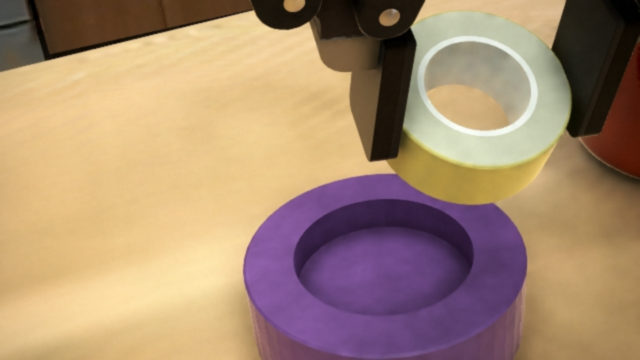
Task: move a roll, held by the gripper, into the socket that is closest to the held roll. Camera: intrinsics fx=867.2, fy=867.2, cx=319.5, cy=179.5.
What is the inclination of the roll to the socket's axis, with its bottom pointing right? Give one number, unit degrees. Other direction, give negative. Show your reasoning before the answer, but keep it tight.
Bottom at x=460, y=126
10 mm back along its center line: x=469, y=104
If it were straight, that would be at x=460, y=91
The difference has a component of 8.0 px right
At about 4.16 px/mm, that's 8.0 / 4.16 = 1.9 mm
Its top leans asin(1.9 / 10) = 11° that way, so its bottom points left
Final answer: -11
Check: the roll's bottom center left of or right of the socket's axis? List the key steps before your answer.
Bottom at x=460, y=126, socket at x=382, y=252
Gap along the axis ≈ 41.8 mm
Pushed straight in, it lands at x=460, y=253
Its miss has a component of 77.4 px right
Scale that way ≈ 3.58 px/mm
Offset = 77.4 / 3.58 = 21.6 mm
Final answer: Right
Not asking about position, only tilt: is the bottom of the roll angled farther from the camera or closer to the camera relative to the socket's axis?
Farther
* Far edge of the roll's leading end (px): x=463, y=55
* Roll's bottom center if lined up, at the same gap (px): x=374, y=126
